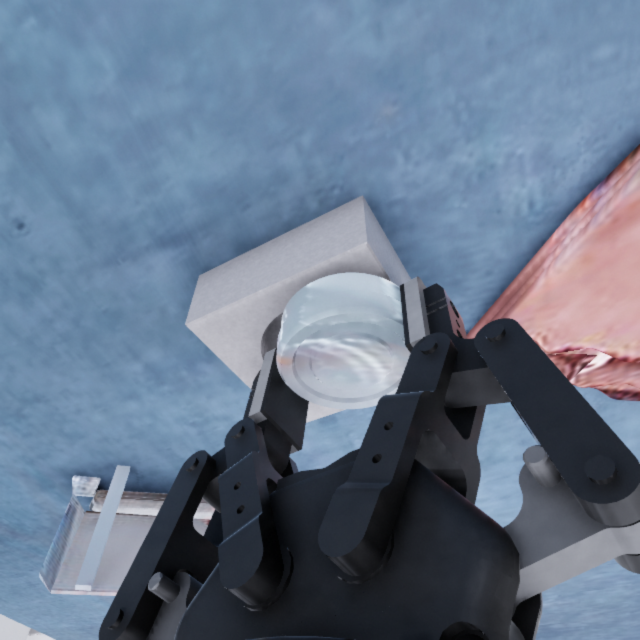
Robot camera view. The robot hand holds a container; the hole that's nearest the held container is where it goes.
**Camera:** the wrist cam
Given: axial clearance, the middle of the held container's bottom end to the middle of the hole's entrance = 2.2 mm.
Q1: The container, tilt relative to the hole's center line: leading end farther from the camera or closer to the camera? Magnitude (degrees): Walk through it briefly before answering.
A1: If it were straight, the container would be seen about 43° from end-on
It's seen about 44° from end-on
Its tail end leans 44 - 43 = 1° farther from the camera, so its leading end points closer to the camera
Answer: closer, 1 degree
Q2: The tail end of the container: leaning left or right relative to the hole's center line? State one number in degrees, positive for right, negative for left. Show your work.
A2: Leading end at [348, 322]
20 mm back along its center line: [351, 361]
If it were straight, that would be at [350, 361]
The difference has a component of 1.5 px right
At about 2.84 px/mm, that's 1.5 / 2.84 = 0.5 mm
Its tail end leans asin(0.5 / 20) = 1° that way, so its leading end points left
Answer: 1
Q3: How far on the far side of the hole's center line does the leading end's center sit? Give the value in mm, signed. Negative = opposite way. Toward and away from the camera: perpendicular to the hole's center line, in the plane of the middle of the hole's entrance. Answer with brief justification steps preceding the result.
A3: Leading end at [348, 322], hole at [326, 350]
Gap along the axis ≈ 2.2 mm
Pushed straight in, it lands at [348, 318]
Its miss has a component of 32.1 px closer to the camera
Scale that way ≈ 1.81 px/mm
Offset = 32.1 / 1.81 = 17.7 mm
Answer: -17.7
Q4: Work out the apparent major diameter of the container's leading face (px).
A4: 133 px
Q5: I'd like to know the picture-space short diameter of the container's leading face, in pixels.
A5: 96 px
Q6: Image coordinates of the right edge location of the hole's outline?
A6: [393, 349]
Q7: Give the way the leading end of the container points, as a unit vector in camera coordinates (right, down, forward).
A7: [-0.02, -0.69, 0.73]
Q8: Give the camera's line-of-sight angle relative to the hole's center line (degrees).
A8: 46 degrees
